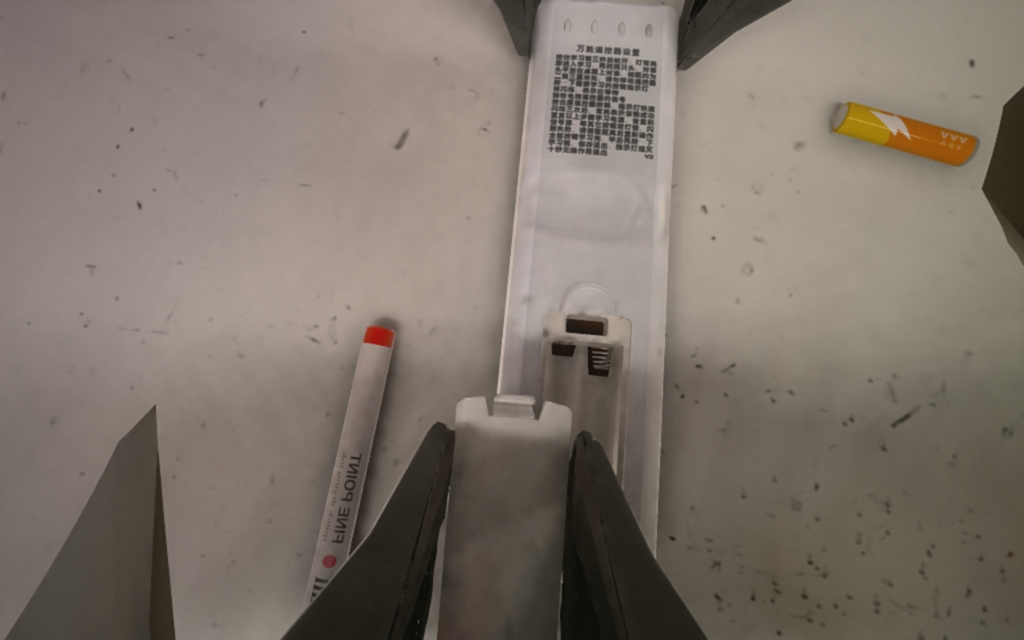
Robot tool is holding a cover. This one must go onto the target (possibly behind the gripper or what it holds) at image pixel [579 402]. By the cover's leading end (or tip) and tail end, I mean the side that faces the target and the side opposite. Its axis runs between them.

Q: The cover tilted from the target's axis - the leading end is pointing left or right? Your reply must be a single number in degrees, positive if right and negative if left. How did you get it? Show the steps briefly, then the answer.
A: Leading end at [512, 403]
10 mm back along its center line: [515, 407]
If it were straight, that would be at [512, 404]
The difference has a component of 2.9 px right
At about 4.68 px/mm, that's 2.9 / 4.68 = 0.6 mm
Its tail end leans asin(0.6 / 10) = 3° that way, so its leading end points left
Answer: -3
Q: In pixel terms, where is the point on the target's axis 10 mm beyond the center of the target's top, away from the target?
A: [583, 402]
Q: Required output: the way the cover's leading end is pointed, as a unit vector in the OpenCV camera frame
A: [-0.05, 0.07, 1.00]
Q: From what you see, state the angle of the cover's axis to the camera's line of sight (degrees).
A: 6°
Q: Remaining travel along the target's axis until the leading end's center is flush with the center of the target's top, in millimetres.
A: Unclear when looking along the axis: probably 14 to 30 mm. A look from the side would help.
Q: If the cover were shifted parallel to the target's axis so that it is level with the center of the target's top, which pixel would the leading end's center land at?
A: [513, 402]
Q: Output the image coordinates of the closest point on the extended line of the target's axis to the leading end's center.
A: [592, 403]
